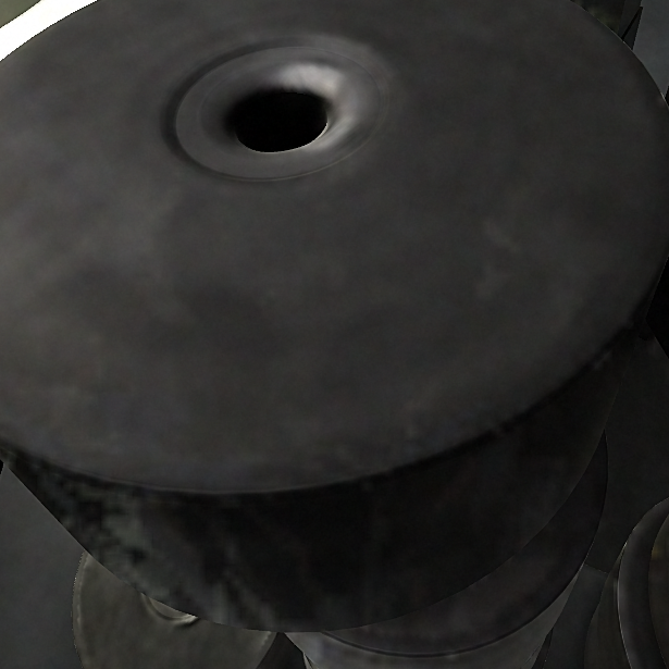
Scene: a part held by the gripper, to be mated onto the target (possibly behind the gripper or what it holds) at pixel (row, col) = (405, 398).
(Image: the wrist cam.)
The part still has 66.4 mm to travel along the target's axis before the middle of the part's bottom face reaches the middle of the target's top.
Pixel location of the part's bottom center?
[310, 282]
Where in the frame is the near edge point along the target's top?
[435, 657]
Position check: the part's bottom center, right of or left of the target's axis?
Left
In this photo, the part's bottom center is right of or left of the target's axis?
Left
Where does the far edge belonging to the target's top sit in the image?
[374, 251]
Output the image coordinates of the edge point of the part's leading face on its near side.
[327, 634]
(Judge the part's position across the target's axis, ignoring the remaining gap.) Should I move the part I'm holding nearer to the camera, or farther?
I should move it farther.
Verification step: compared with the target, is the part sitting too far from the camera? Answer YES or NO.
NO
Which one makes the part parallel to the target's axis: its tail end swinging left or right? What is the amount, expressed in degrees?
0 degrees
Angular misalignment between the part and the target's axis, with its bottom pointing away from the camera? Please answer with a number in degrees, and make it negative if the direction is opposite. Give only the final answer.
0
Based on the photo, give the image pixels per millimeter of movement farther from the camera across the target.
4.0
